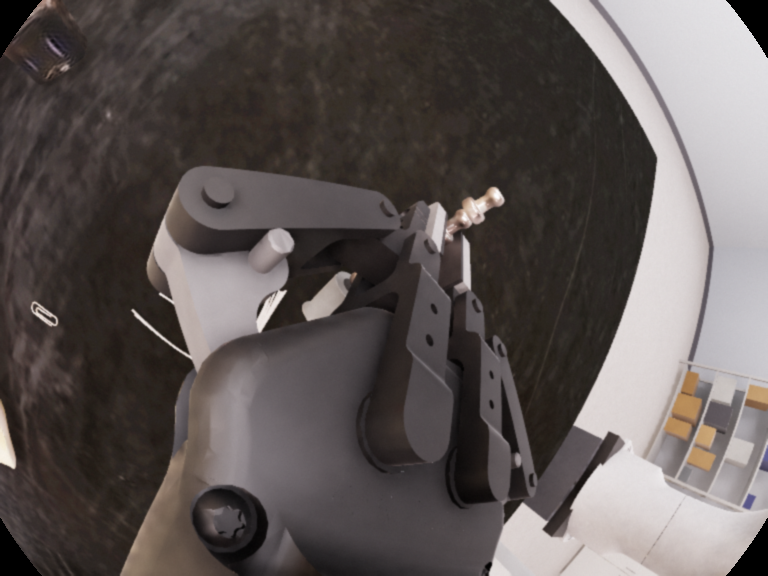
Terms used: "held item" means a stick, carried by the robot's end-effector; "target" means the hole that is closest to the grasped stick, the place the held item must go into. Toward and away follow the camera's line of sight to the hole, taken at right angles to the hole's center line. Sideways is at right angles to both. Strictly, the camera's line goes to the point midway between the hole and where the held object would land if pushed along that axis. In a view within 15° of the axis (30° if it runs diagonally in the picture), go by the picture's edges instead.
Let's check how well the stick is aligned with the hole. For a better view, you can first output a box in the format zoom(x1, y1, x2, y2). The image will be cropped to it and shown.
zoom(290, 240, 390, 340)
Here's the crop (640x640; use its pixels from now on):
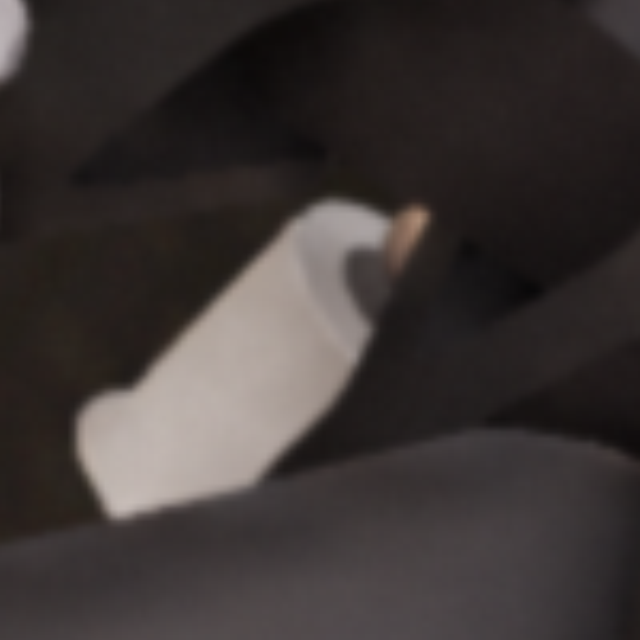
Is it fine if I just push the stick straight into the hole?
Not yet. Tilt the stick's rear end 9° toward the top of the picture and 7° away from the viewer, pivoting on its leading end. Then push it straight in.
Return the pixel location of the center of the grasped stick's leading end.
(424, 288)
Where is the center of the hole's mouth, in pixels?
(403, 306)
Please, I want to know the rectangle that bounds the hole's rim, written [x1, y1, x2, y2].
[342, 246, 462, 369]
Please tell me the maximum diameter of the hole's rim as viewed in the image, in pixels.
157 px
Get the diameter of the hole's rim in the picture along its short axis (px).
73 px
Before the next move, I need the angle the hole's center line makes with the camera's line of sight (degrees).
62°
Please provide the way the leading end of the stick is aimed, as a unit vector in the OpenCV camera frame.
[-0.75, 0.46, 0.48]
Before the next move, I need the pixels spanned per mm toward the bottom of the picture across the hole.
12.6
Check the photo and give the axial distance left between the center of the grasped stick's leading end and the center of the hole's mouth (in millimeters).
2 mm
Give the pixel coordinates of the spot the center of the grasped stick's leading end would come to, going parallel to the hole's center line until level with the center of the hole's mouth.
(405, 306)
